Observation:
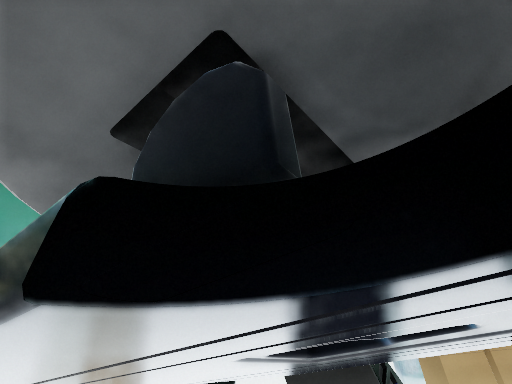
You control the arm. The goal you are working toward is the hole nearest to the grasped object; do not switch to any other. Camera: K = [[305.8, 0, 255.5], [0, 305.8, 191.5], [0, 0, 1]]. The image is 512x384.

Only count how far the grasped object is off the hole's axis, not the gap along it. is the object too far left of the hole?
no
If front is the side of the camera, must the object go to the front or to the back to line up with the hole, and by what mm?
To the back, 2.4 mm.
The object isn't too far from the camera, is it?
No, it isn't.
